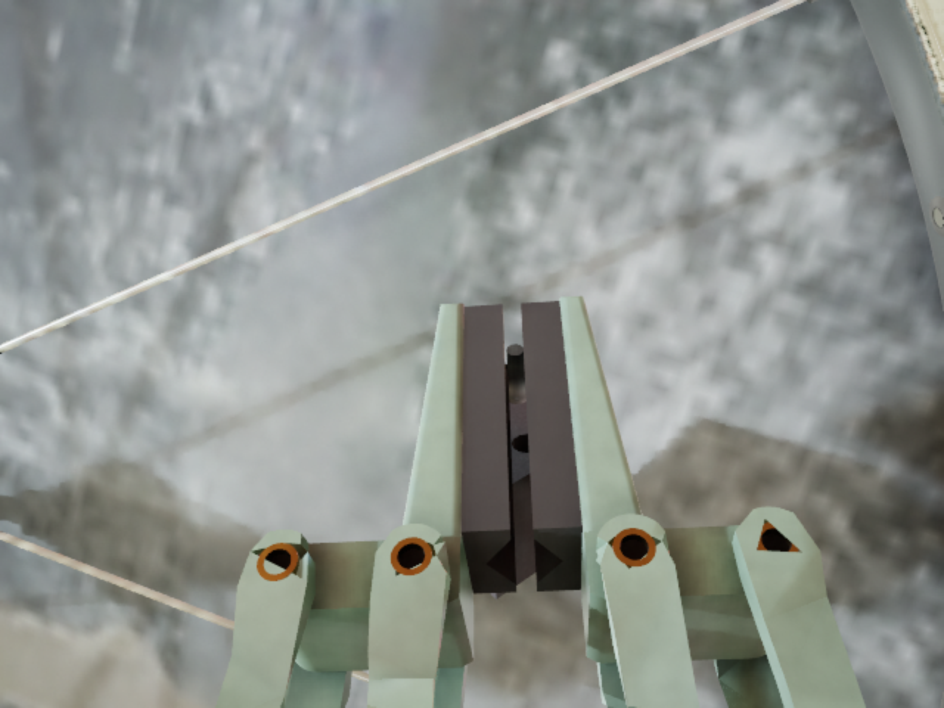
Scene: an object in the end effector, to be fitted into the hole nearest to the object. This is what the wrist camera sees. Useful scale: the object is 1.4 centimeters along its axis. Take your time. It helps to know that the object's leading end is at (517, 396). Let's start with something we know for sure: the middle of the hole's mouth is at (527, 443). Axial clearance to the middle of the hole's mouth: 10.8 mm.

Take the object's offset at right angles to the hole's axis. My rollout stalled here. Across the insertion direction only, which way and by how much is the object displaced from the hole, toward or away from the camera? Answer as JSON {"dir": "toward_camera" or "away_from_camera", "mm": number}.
{"dir": "away_from_camera", "mm": 2.3}
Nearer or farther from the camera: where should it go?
nearer
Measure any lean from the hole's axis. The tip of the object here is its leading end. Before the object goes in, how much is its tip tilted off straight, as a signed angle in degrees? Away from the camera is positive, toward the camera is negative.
+13°
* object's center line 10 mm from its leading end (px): (515, 362)
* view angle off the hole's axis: 54 deg
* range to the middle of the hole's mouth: 17.8 cm
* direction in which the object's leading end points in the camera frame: [0.08, 0.74, 0.67]
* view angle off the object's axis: 45 deg
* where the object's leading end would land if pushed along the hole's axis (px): (519, 437)
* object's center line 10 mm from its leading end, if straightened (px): (515, 356)
